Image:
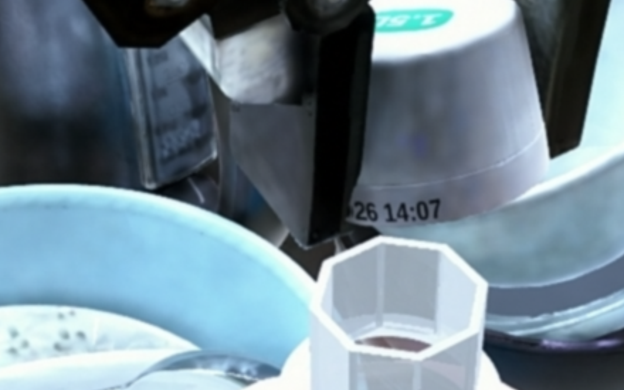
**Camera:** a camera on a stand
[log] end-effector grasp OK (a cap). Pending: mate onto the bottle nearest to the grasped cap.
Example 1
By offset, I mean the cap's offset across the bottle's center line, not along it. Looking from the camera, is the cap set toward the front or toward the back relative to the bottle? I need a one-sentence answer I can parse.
It is set toward the back.
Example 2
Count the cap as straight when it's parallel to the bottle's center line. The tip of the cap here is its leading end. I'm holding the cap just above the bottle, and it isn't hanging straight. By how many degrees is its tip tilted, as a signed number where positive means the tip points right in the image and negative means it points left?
11.2°
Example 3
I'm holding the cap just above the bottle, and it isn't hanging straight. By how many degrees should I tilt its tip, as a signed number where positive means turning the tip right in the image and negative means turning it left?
-11.2°
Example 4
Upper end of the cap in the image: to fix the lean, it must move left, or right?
right
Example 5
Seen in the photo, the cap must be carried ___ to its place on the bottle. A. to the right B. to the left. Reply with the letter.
B
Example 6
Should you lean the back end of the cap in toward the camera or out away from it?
toward
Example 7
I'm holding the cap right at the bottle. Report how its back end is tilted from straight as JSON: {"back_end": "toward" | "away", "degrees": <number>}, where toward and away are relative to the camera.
{"back_end": "away", "degrees": 17.1}
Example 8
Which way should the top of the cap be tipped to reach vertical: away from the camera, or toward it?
toward
